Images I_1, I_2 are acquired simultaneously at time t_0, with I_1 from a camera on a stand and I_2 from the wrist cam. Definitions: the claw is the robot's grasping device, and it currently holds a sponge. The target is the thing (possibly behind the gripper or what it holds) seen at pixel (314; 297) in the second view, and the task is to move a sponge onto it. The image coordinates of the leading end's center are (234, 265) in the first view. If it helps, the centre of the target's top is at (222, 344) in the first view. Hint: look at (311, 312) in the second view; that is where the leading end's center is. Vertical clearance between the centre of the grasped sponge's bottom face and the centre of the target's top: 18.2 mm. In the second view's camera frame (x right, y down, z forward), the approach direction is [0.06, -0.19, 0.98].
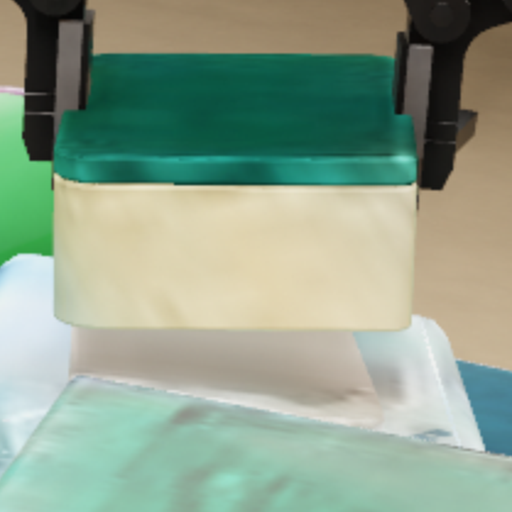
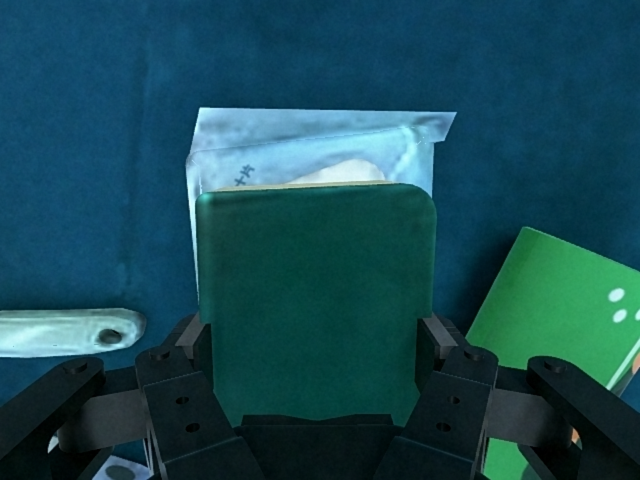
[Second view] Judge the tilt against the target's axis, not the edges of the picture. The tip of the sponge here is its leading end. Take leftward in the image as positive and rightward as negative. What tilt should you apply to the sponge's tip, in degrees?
-7°
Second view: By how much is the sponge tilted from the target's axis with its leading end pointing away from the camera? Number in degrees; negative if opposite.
2
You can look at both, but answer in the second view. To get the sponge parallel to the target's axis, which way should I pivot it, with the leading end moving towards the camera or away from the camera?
towards
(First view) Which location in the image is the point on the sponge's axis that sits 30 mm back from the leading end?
(237, 132)
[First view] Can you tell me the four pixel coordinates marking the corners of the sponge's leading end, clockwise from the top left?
(75, 203), (397, 209), (416, 336), (50, 329)
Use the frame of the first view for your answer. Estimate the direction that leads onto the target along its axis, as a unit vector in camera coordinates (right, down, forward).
[-0.12, 0.94, 0.31]
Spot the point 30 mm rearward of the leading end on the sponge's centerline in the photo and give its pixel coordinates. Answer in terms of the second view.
(315, 343)
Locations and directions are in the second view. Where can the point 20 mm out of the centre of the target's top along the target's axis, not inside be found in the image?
(310, 313)
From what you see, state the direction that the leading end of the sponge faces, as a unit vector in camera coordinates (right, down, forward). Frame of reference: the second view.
[-0.07, -0.17, 0.98]
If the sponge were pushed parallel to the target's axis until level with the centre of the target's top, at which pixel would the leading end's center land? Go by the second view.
(314, 297)
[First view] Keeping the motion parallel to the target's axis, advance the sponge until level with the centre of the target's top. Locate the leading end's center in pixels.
(222, 344)
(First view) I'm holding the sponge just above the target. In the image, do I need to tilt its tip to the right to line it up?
No
